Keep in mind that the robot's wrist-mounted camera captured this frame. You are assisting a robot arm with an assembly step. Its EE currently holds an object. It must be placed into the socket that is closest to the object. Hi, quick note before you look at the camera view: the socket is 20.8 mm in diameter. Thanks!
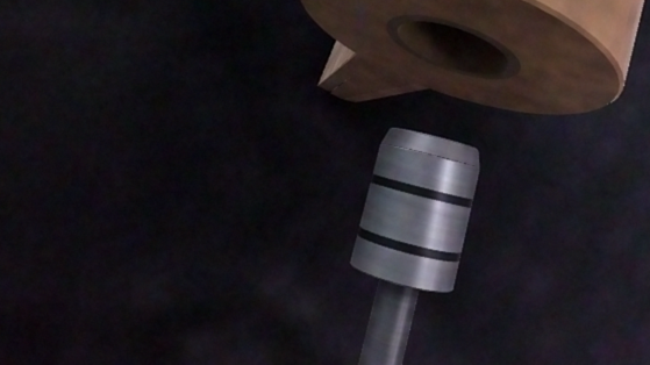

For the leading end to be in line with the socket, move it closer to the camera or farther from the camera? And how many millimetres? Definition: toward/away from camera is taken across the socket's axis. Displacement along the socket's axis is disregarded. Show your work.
Leading end at [434, 138], socket at [452, 49]
Gap along the axis ≈ 15.3 mm
Pushed straight in, it lands at [460, 61]
Its miss has a component of 9.3 px farther from the camera
Scale that way ≈ 1.81 px/mm
Offset = 9.3 / 1.81 = 5.1 mm
Answer: 5.1 mm closer
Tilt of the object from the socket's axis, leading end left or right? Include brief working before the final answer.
Leading end at [434, 138]
30 mm back along its center line: [392, 313]
If it were straight, that would be at [376, 312]
The difference has a component of 16.4 px right
At about 6.07 px/mm, that's 16.4 / 6.07 = 2.7 mm
Its back end leans asin(2.7 / 30) = 5° that way, so its leading end points left
Answer: left
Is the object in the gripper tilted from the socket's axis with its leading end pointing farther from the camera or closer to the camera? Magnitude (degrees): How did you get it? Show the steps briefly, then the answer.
If it were straight, the object would be seen about 78° from end-on
It's seen about 87° from end-on
Its back end leans 87 - 78 = 9° farther from the camera, so its leading end points closer to the camera
Answer: 9° closer
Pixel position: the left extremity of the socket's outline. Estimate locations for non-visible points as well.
[397, 30]
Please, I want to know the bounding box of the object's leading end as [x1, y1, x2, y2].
[388, 126, 480, 150]
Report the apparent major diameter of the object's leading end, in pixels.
95
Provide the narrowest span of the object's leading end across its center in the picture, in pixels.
5
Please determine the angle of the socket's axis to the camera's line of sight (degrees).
70
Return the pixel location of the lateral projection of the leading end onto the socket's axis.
[425, 128]
